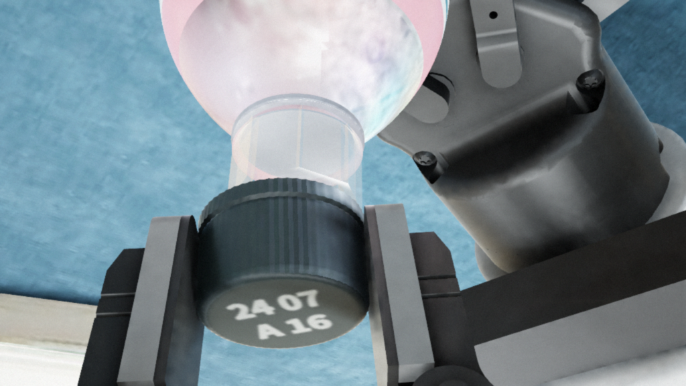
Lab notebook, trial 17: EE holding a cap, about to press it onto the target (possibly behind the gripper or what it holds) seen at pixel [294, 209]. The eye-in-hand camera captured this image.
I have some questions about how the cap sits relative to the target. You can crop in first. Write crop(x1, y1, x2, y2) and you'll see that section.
crop(110, 76, 420, 386)
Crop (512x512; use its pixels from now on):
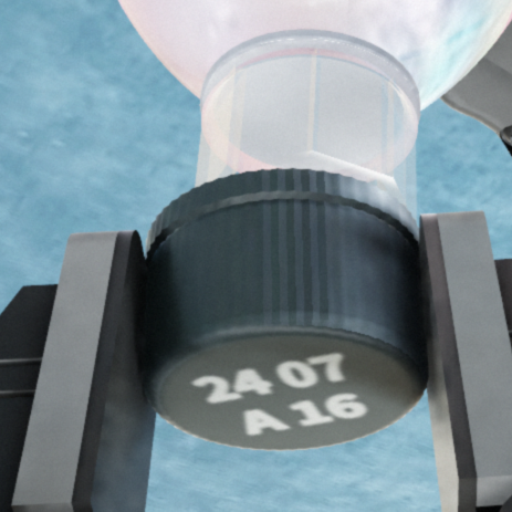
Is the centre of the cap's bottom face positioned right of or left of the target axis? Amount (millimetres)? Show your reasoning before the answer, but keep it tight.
Leading end at x=284, y=247, target at x=305, y=220
Gap along the axis ≈ 4.1 mm
Pushed straight on, it lands at x=286, y=218
Its miss has a component of 19.1 px left
Scale that way ≈ 8.68 px/mm
Offset = 19.1 / 8.68 = 2.2 mm
Answer: 2.2 mm left
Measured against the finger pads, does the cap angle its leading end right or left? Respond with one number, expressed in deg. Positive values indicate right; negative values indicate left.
0
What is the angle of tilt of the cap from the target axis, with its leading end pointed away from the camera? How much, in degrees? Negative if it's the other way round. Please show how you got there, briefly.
If it were straight, the cap would be seen about 56° from end-on
It's seen about 57° from end-on
Its tail end leans 57 - 56 = 1° farther from the camera, so its leading end points closer to the camera
Answer: -1
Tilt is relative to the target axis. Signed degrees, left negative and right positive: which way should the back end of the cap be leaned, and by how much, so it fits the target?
-4°
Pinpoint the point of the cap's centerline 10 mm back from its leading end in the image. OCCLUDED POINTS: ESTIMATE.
x=286, y=324
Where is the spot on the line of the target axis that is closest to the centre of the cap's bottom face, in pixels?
x=303, y=249
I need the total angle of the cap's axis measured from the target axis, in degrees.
4
